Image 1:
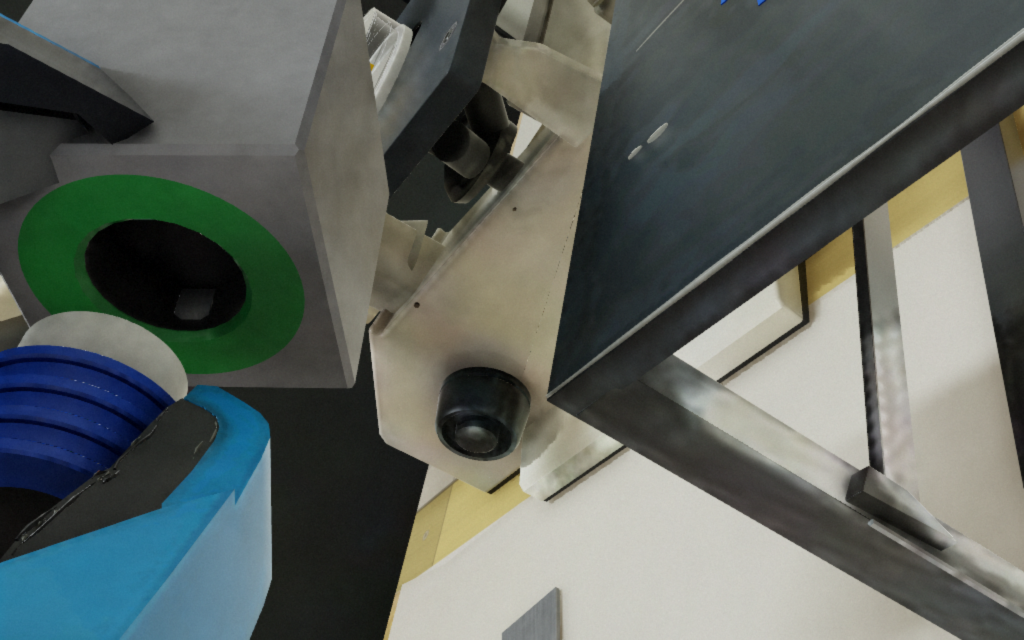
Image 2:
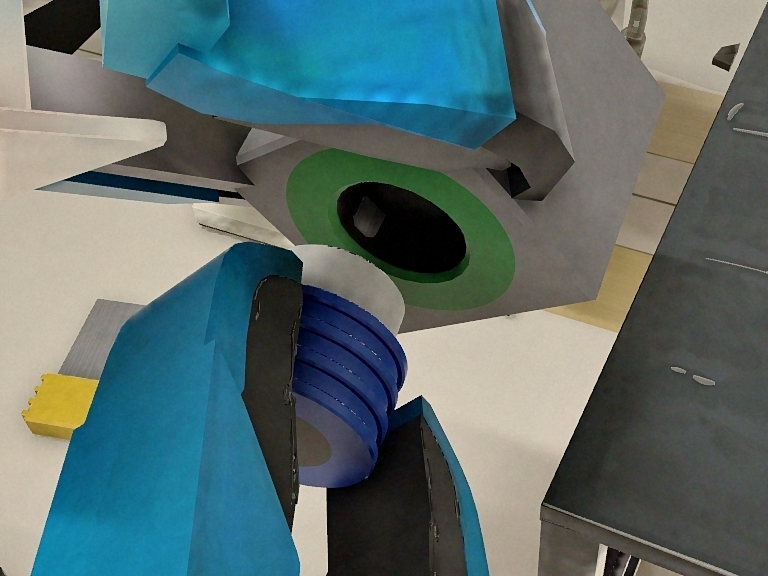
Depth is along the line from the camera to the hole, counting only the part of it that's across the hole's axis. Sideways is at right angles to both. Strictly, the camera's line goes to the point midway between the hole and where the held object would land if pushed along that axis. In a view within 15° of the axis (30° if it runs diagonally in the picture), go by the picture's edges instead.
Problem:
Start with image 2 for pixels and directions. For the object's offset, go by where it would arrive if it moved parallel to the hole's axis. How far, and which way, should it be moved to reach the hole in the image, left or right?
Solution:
6.8 mm right
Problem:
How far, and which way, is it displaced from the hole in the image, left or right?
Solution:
6.8 mm left
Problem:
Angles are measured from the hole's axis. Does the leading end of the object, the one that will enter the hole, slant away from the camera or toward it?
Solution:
away
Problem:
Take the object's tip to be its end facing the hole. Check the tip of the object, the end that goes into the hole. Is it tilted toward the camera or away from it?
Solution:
Away from it
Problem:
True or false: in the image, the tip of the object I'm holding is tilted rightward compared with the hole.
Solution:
False
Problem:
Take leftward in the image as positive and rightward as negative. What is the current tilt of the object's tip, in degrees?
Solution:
3°
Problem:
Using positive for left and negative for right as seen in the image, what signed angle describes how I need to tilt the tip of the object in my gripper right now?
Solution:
-3°
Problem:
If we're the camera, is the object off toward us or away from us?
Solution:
toward us
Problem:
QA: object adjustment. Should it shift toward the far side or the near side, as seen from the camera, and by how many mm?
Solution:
Far side, 1.4 mm
